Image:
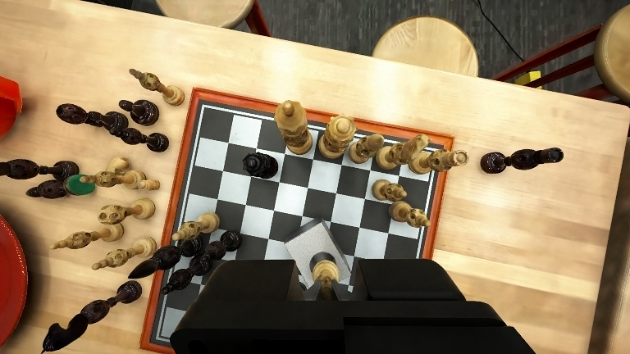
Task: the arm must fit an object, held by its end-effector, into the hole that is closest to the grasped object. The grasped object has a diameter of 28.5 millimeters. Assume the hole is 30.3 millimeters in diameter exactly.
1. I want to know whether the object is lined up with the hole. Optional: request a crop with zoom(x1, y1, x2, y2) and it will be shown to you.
zoom(240, 224, 370, 354)
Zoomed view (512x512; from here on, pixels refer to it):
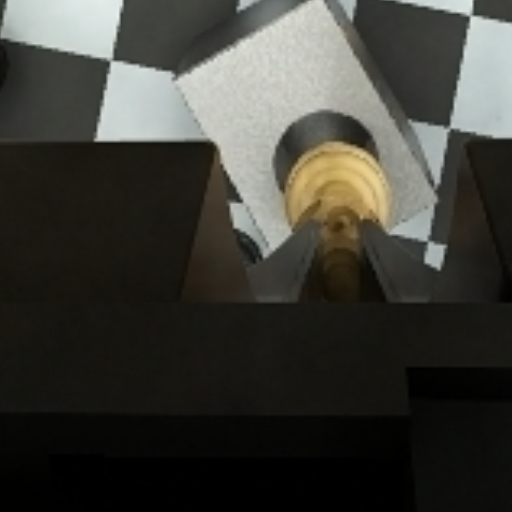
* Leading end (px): (336,199)
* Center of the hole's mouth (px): (326,164)
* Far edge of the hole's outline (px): (330,219)
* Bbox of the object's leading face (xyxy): [284, 141, 390, 258]
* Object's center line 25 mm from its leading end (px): (338,224)
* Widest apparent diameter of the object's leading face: 117 px
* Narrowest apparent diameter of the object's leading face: 105 px
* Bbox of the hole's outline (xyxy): [273, 110, 379, 218]
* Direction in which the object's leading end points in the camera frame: [0.04, 0.25, 0.97]
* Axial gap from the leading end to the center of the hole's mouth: 11.9 mm
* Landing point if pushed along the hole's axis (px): (335,178)
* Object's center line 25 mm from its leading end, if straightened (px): (341,250)

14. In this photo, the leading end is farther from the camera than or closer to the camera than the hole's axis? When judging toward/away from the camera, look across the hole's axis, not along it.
Farther

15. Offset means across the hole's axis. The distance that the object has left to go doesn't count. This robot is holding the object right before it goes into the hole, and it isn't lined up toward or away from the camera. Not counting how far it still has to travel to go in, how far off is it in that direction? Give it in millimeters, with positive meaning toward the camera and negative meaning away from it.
-4.1 mm

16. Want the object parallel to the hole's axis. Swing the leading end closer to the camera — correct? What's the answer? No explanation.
Yes

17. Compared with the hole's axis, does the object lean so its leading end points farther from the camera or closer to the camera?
Farther

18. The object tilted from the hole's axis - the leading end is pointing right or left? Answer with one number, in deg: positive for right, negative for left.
1

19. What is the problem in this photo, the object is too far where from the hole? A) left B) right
B
